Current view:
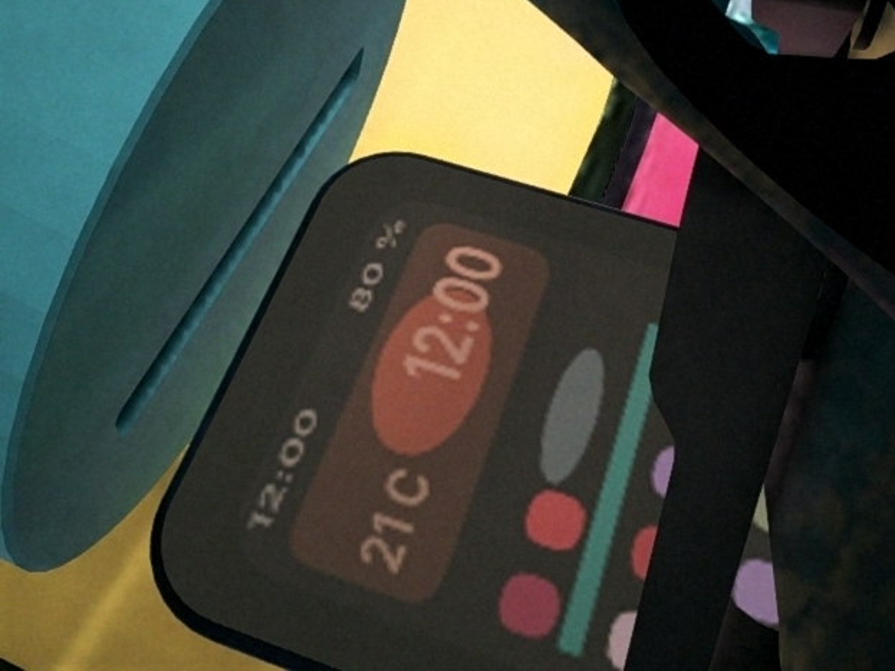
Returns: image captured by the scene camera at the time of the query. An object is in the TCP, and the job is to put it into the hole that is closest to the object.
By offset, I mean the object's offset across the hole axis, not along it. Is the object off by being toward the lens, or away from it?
Toward the lens, 18.1 mm.
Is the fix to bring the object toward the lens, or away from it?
Away from the lens, 18.1 mm.
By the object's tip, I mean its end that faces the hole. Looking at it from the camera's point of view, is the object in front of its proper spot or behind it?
front
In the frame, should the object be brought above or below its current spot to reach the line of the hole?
Above
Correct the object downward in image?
No
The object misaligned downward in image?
Yes
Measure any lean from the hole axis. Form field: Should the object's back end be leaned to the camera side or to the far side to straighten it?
The back end should be leaned 11° to the far side.
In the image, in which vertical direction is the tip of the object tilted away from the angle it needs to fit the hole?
Down
